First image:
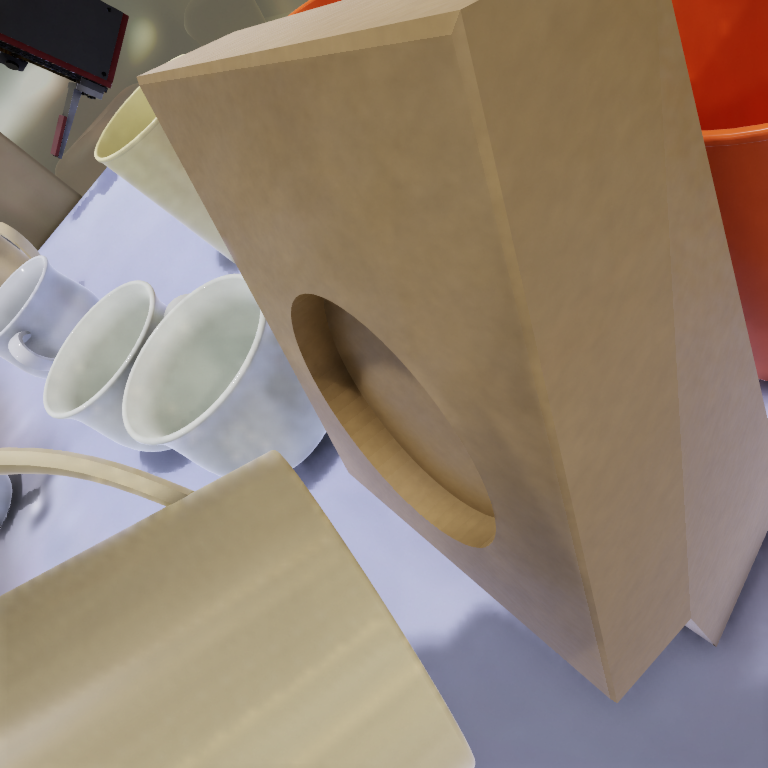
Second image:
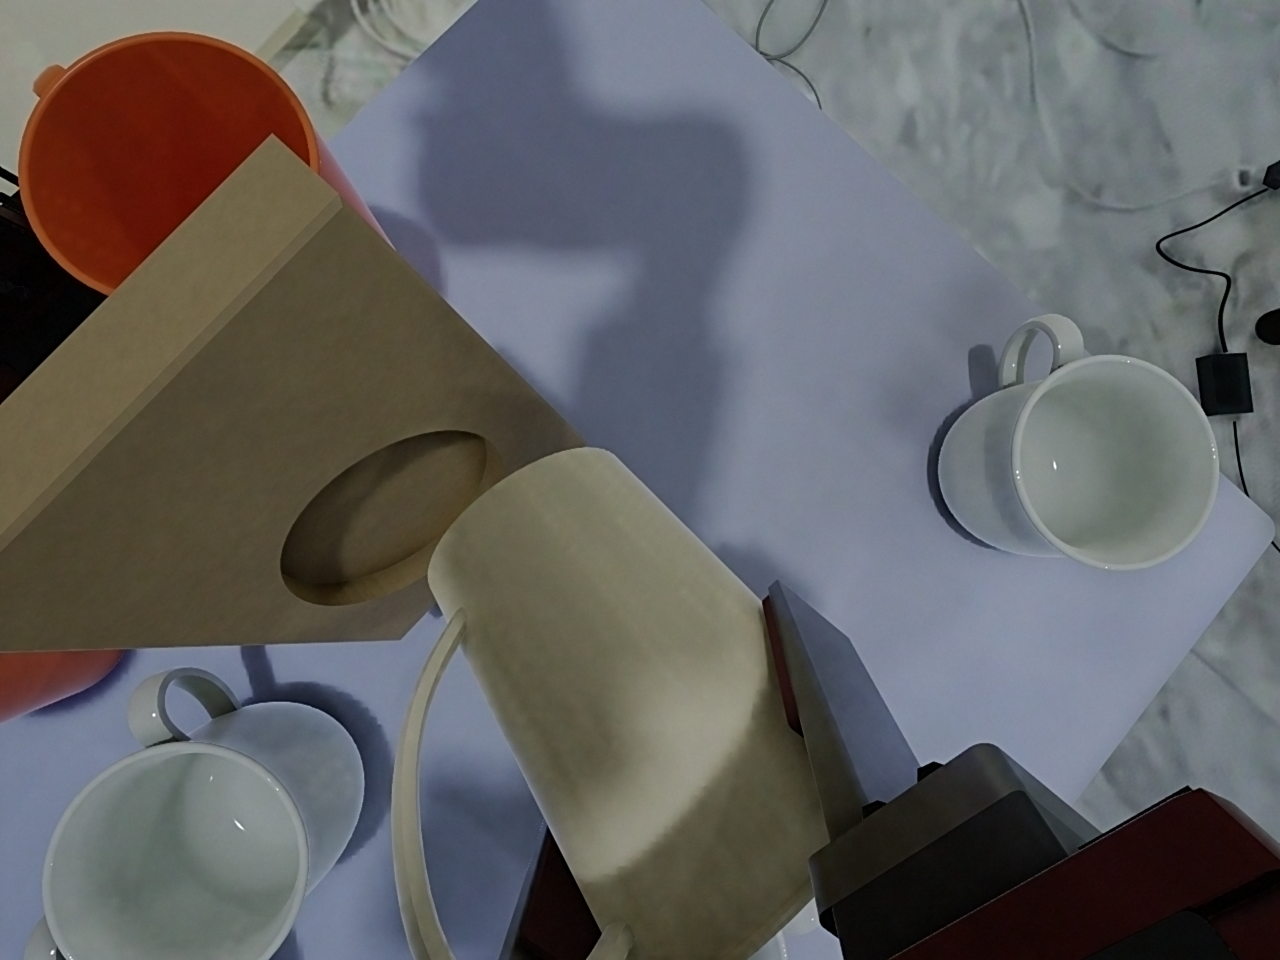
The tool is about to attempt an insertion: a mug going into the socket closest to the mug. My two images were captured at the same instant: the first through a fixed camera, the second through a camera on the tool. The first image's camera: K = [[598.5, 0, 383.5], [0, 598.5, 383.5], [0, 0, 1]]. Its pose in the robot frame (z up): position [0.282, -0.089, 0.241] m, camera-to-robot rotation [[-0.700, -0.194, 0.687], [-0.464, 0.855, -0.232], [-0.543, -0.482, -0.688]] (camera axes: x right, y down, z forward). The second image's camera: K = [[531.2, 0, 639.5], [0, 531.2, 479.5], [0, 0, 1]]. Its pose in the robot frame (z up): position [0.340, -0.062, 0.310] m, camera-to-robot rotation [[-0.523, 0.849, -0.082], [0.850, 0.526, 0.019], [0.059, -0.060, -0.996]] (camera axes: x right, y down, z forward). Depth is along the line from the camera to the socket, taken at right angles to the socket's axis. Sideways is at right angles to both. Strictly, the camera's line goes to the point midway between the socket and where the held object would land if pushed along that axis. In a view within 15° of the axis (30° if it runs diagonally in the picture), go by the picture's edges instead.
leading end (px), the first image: (366, 595)
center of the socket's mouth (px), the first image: (383, 425)
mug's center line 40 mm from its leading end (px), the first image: (180, 729)
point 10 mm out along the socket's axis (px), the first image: (350, 451)
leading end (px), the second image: (533, 527)
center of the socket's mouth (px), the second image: (407, 522)
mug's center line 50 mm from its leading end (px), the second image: (629, 659)
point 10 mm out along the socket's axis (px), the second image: (425, 543)
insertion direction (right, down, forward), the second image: [-0.69, -0.63, 0.35]
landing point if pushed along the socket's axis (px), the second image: (481, 471)
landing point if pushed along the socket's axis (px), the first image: (466, 506)
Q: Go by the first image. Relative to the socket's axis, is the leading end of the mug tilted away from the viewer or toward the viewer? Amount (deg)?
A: toward, 2.6 deg
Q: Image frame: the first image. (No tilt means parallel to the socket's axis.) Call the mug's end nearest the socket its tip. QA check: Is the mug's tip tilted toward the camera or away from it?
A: The tip is tilted 2.6° toward the camera.
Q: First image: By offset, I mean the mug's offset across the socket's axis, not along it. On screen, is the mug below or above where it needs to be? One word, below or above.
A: below
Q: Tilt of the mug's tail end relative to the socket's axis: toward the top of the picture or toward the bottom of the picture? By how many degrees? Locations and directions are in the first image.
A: up, 5.4 deg
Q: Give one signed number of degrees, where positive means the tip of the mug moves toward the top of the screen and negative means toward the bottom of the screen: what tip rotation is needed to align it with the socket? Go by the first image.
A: 5.4
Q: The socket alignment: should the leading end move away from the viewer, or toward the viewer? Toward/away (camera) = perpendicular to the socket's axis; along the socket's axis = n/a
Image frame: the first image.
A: away
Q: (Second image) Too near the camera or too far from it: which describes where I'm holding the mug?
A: Too far from it.
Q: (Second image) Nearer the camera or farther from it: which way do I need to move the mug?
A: Nearer the camera.
